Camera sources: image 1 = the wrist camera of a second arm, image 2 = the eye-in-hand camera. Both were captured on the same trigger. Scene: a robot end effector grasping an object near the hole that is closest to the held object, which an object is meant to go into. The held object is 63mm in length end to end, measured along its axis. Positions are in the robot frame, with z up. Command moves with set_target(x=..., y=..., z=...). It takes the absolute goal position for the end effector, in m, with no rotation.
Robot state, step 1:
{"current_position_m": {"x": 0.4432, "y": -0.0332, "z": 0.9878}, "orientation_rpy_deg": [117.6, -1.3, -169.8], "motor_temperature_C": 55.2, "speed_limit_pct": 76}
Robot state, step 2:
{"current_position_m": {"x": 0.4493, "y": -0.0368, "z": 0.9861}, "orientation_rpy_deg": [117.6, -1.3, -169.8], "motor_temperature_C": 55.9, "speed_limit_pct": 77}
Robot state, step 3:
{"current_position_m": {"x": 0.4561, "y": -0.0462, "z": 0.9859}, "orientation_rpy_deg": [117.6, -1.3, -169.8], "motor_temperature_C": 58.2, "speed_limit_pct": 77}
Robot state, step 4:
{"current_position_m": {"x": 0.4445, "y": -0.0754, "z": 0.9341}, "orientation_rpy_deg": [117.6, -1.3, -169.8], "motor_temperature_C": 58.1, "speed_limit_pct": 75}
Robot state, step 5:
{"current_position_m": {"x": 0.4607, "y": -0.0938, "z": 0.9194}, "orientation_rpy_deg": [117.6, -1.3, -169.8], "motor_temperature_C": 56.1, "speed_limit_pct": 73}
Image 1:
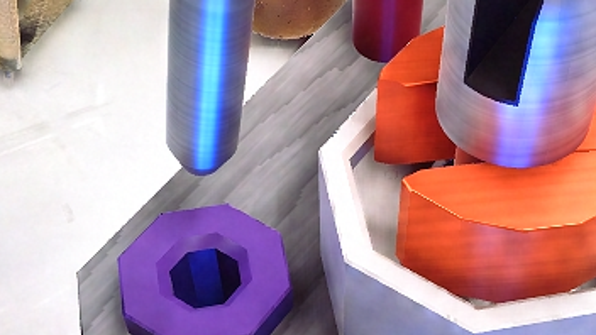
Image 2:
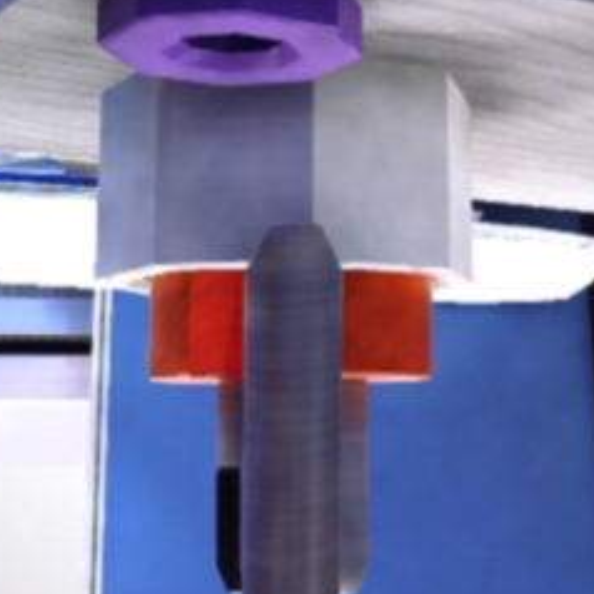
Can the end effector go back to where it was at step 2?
set_target(x=0.4493, y=-0.0368, z=0.9861)
